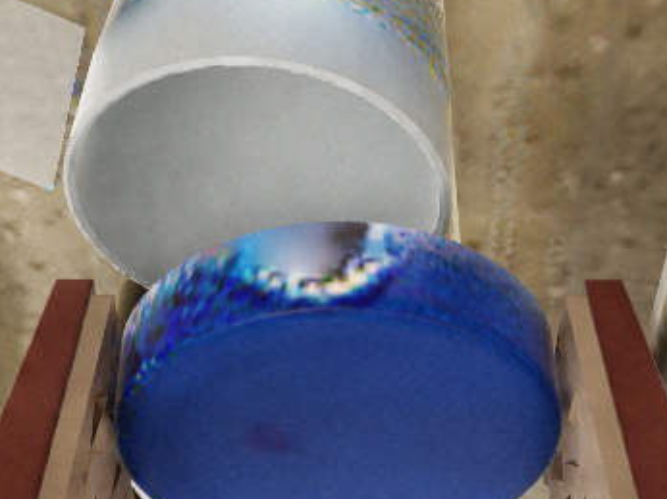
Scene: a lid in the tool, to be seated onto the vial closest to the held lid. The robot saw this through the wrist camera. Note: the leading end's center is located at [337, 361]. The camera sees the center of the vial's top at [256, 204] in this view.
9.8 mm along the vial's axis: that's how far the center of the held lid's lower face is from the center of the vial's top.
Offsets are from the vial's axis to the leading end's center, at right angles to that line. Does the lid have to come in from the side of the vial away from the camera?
Yes
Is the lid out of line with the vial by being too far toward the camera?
No
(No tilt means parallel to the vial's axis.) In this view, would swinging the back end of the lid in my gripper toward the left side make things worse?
No
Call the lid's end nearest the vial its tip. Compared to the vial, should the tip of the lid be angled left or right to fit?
Right.
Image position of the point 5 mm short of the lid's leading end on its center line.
[337, 406]
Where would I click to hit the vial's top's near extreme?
[266, 59]
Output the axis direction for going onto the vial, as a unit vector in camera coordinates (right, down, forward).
[0.06, -0.72, 0.69]
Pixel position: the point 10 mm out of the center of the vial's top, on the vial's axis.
[244, 288]
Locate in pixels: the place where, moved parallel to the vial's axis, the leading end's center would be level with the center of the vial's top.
[343, 280]
